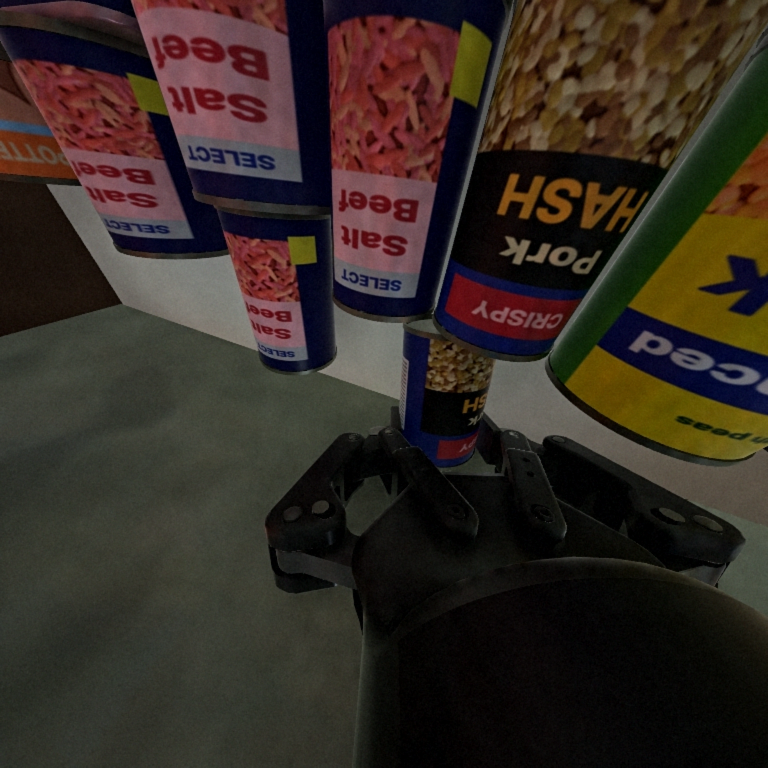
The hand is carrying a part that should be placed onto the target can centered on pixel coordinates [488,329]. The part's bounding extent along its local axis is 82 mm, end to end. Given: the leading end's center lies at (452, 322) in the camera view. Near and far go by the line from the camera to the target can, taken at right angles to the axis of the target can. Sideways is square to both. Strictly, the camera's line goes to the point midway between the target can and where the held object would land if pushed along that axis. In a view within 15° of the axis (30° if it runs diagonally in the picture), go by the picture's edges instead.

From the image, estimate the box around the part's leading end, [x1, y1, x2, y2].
[403, 313, 505, 336]

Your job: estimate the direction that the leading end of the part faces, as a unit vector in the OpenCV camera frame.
[0.02, -0.89, -0.45]

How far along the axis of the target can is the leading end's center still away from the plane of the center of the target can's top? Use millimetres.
6.5 mm

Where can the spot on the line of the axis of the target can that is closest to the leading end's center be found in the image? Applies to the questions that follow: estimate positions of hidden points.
(483, 341)

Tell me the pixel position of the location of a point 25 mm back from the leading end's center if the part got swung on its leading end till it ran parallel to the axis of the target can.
(440, 361)

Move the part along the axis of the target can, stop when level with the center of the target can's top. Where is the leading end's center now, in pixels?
(455, 311)

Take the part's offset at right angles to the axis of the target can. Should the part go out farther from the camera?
No

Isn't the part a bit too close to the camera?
No

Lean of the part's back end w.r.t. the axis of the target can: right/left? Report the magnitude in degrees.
Right, 9°

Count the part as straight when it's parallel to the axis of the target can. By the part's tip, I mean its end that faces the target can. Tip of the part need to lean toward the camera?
Yes

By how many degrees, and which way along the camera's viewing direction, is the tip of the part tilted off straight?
11° away from the camera
